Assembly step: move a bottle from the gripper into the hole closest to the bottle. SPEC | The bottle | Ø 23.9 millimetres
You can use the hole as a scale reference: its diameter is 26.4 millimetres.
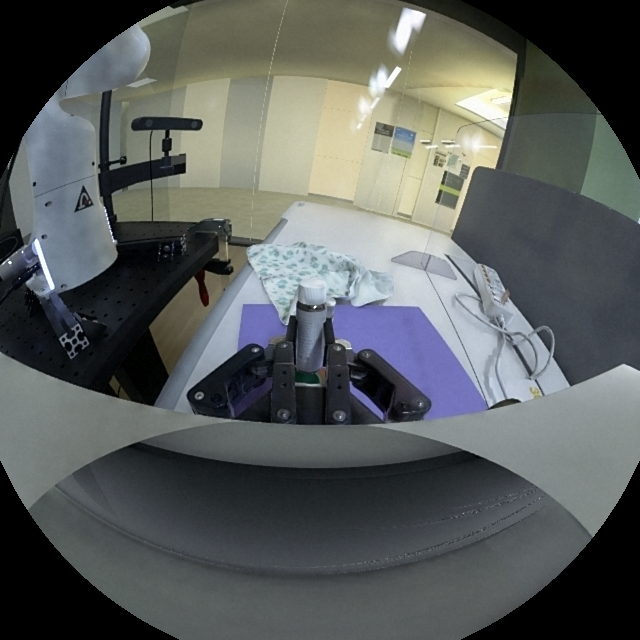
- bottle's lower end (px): (308, 366)
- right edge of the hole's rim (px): (319, 383)
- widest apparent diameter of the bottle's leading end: 26 px
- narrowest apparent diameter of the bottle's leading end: 16 px
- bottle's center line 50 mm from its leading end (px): (310, 316)
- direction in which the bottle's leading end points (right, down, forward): [-0.06, 0.89, 0.44]
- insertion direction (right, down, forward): [-0.16, 0.77, 0.62]
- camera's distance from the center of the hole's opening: 23.2 cm
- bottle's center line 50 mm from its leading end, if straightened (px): (316, 324)
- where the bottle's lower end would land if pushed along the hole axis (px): (305, 379)
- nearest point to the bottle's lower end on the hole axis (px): (308, 367)
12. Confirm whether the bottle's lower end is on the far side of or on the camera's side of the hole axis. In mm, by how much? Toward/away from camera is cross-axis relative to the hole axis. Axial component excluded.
far side, 0.6 mm
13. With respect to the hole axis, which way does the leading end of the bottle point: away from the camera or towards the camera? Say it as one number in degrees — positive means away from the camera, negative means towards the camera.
-12.0
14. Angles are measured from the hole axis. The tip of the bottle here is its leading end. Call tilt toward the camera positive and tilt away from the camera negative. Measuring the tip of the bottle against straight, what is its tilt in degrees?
+12.0°
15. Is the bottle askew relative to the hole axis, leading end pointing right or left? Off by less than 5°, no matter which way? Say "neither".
right
